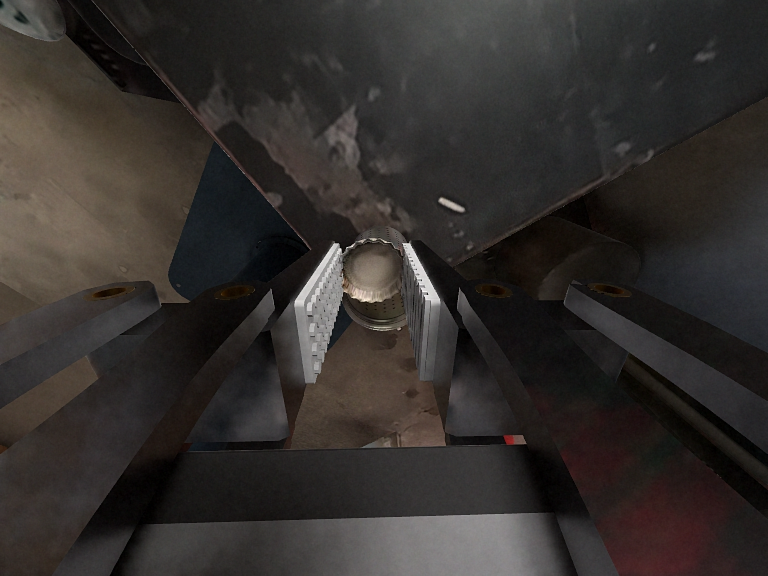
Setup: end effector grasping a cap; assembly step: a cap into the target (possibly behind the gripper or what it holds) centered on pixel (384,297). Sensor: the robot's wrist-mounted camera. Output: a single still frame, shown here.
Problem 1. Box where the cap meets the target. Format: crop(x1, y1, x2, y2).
crop(240, 140, 510, 410)
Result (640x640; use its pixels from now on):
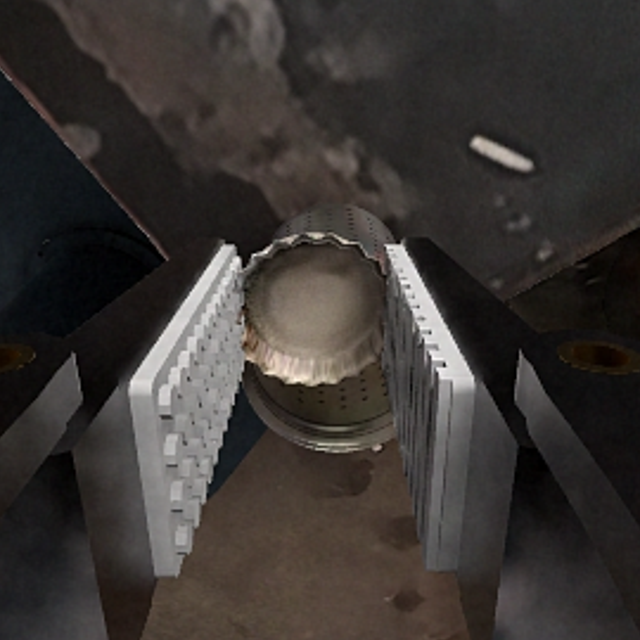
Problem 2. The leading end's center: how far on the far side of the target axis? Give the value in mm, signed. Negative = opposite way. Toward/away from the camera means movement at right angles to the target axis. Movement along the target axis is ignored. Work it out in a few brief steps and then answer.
Leading end at [313, 298], target at [341, 372]
Gap along the axis ≈ 1.3 mm
Pushed straight in, it lands at [313, 295]
Its miss has a component of 78.6 px nearer to the camera
Scale that way ≈ 4.84 px/mm
Offset = 78.6 / 4.84 = 16.2 mm
So: -16.2
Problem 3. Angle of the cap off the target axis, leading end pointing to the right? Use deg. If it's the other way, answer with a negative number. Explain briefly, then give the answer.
Leading end at [313, 298]
10 mm back along its center line: [313, 329]
If it were straight, that would be at [313, 325]
The difference has a component of 1.1 px to the left
At about 6.27 px/mm, that's 1.1 / 6.27 = 0.2 mm
Its back end leans asin(0.2 / 10) = 1° that way, so its leading end points to the right
So: +1
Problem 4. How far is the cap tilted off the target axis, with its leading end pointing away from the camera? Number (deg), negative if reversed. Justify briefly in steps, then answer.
If it were straight, the cap would be seen about 25° from end-on
It's seen about 30° from end-on
Its back end leans 30 - 25 = 5° further from the camera, so its leading end points nearer to the camera
So: -5
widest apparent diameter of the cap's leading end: 146 px
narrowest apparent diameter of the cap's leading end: 128 px
